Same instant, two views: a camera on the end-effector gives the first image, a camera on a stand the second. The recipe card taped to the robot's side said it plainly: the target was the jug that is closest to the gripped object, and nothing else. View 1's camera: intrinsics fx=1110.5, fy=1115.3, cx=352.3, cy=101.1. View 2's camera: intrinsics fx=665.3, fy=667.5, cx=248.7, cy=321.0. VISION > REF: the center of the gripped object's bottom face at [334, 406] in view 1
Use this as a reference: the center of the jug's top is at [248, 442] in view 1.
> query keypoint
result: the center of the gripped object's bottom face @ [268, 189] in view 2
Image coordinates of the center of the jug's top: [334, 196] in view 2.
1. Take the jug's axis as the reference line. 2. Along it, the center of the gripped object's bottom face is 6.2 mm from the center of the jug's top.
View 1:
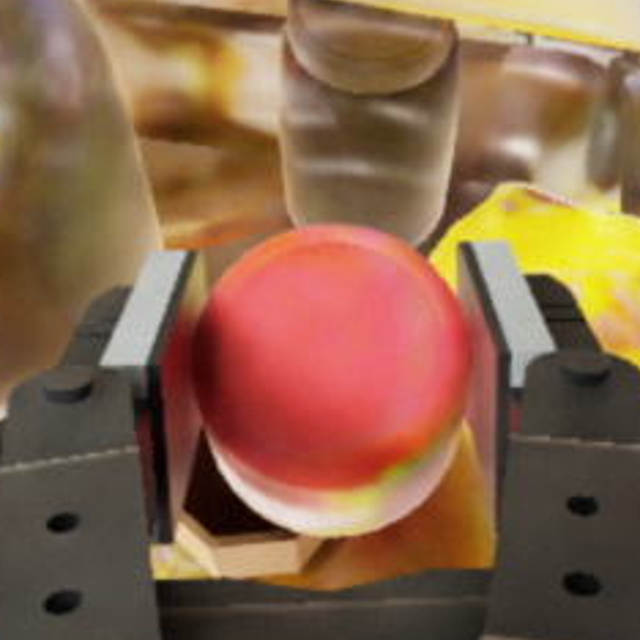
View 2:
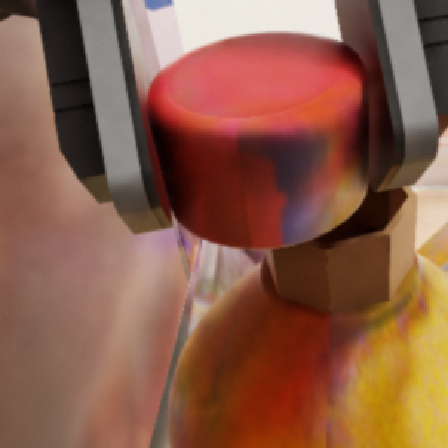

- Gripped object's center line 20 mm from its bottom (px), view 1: [332, 347]
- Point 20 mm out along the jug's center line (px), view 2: [329, 99]
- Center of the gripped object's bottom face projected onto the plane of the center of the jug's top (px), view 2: [272, 216]
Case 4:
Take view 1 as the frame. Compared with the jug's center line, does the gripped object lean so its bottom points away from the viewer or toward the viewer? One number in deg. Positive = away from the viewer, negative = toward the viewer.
+1
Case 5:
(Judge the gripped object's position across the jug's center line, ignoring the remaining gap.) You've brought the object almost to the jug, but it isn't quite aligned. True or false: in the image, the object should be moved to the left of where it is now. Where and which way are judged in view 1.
True
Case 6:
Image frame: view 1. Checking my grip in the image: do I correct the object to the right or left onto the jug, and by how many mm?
Left, 12.6 mm
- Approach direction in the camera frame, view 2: [0.14, 0.68, 0.72]
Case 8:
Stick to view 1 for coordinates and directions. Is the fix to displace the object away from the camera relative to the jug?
No
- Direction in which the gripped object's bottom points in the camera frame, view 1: [0.00, 0.59, 0.80]
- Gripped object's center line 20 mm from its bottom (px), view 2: [254, 84]
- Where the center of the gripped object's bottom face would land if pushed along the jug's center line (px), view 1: [334, 423]
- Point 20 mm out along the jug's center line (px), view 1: [238, 386]
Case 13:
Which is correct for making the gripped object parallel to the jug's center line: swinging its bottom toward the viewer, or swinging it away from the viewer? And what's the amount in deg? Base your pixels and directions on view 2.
Away, 1°
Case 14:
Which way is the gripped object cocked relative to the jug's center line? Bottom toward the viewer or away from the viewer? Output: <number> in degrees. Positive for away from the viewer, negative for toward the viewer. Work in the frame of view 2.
-1
